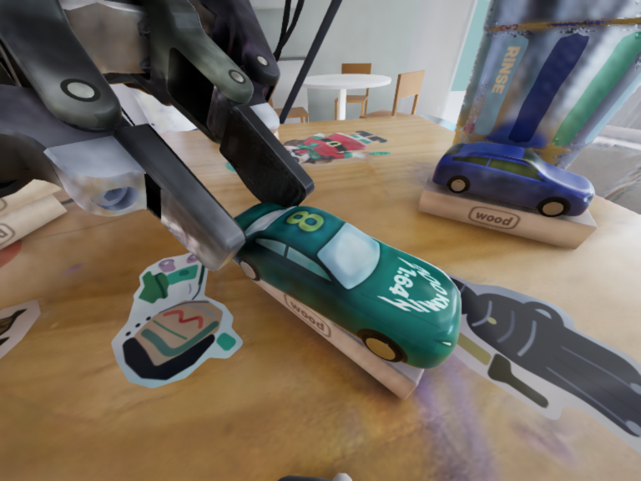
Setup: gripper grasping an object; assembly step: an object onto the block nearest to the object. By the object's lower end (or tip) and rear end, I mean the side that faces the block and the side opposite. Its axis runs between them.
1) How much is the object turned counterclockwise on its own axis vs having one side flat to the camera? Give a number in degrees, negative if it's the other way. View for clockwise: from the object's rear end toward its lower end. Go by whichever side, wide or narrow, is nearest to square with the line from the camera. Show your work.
Across its lower end, its midline runs from (256, 245) to (427, 332)
Square to the camera, that would run from (230, 277) to (424, 285)
So it's rolled about 31° clockwise
Answer: -31
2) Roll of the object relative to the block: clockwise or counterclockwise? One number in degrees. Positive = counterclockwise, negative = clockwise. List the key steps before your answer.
Across its lower end, its midline runs from (256, 245) to (427, 332)
Matched to the block, that would run from (263, 241) to (423, 342)
So it's rolled about 6° counterclockwise
Answer: 6
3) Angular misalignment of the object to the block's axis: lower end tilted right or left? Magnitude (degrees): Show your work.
Lower end at (326, 281)
20 mm back along its center line: (327, 232)
If it were straight, that would be at (326, 233)
The difference has a component of 1.8 px right
At about 3.77 px/mm, that's 1.8 / 3.77 = 0.5 mm
Its rear end leans asin(0.5 / 20) = 1° that way, so its lower end points left
Answer: 1° left
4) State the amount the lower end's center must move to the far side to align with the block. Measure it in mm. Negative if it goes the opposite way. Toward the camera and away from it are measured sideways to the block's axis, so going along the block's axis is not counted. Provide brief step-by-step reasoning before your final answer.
Lower end at (326, 281), block at (327, 280)
Gap along the axis ≈ 6.4 mm
Pushed straight on, it lands at (326, 292)
Its miss has a component of 12.8 px to the near side
Scale that way ≈ 2.32 px/mm
Offset = 12.8 / 2.32 = 5.5 mm
Answer: 5.5
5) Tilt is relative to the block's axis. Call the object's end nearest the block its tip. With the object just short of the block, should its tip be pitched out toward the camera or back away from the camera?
Back away from the camera
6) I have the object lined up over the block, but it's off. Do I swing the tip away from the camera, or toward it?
Away from the camera.
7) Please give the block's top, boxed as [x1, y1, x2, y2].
[236, 224, 448, 387]
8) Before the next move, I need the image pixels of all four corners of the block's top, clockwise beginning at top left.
(236, 253), (281, 224), (448, 315), (417, 387)
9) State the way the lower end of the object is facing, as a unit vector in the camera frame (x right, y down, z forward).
[0.00, 0.77, 0.64]
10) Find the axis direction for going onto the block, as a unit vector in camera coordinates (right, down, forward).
[0.02, 0.75, 0.66]
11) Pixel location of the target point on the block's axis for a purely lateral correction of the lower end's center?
(327, 268)
